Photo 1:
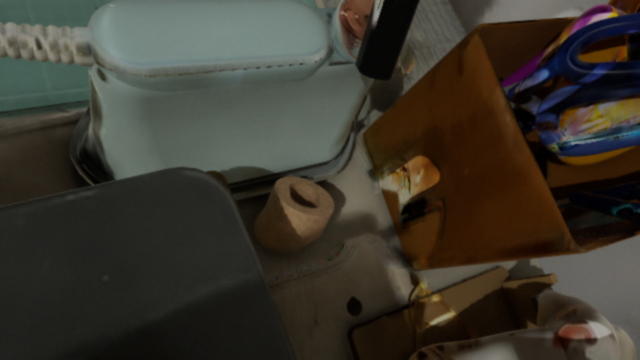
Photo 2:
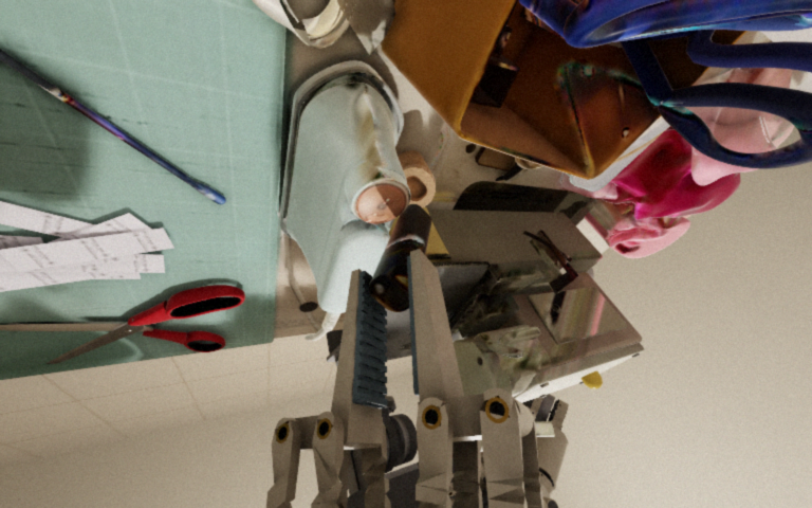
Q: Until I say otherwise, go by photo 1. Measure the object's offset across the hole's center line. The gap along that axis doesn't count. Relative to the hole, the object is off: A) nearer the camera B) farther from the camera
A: A
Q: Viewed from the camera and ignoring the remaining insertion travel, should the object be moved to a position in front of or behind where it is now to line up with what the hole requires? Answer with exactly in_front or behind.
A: behind
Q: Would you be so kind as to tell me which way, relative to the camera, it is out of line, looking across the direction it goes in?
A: Toward the camera
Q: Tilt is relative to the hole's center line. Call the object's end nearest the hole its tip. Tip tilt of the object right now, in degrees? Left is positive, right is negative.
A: -7°
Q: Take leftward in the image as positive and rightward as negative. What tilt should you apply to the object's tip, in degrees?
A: 7°
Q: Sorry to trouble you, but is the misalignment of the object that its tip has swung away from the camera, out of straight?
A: Yes
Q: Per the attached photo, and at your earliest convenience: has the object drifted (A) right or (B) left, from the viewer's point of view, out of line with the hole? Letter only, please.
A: A
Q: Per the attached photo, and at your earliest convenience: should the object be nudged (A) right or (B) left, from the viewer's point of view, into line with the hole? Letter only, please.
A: B
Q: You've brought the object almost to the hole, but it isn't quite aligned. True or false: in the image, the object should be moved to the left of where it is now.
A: True
